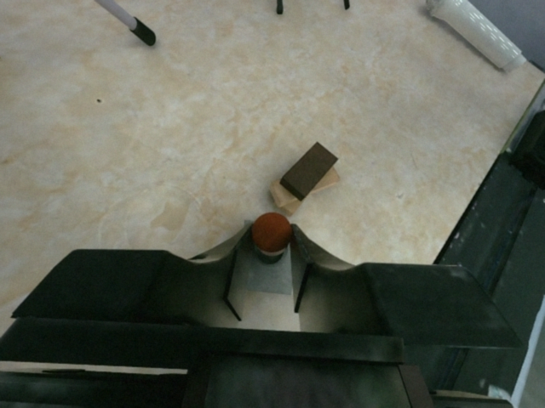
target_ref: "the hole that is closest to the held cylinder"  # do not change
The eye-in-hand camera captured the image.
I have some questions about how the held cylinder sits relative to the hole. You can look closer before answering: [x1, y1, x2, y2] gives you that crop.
[210, 190, 310, 290]
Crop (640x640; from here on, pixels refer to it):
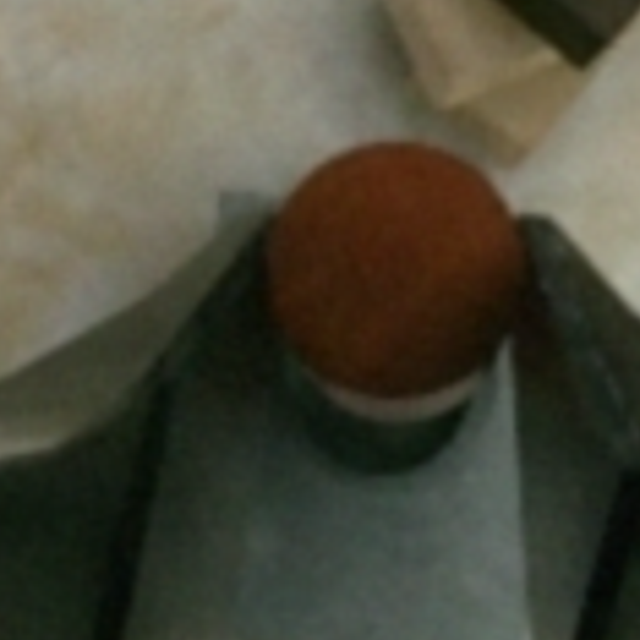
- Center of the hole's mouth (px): [394, 366]
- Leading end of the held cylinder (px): [398, 310]
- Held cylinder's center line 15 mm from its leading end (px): [396, 288]
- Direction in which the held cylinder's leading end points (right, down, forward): [0.01, 0.37, 0.93]
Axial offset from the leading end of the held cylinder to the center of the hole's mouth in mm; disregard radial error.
Hard to tell when looking along the axis: roughly 0 to 18 mm. A side view would settle it.
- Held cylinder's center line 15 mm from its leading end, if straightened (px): [416, 297]
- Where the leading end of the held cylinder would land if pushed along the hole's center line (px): [389, 316]
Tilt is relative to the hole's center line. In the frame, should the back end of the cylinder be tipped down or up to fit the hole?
down
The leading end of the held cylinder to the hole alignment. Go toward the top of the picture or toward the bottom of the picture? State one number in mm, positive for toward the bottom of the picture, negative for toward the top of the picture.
+7.0
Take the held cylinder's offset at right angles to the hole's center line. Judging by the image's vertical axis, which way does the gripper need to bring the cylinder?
Down
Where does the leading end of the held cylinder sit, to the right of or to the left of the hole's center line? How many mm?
0.8 mm left
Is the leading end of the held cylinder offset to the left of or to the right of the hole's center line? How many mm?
0.8 mm left
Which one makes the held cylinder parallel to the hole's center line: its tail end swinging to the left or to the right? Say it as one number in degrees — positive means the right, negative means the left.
+9
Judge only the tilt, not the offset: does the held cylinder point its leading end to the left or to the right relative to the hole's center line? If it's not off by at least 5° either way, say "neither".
Right
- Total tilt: 10°
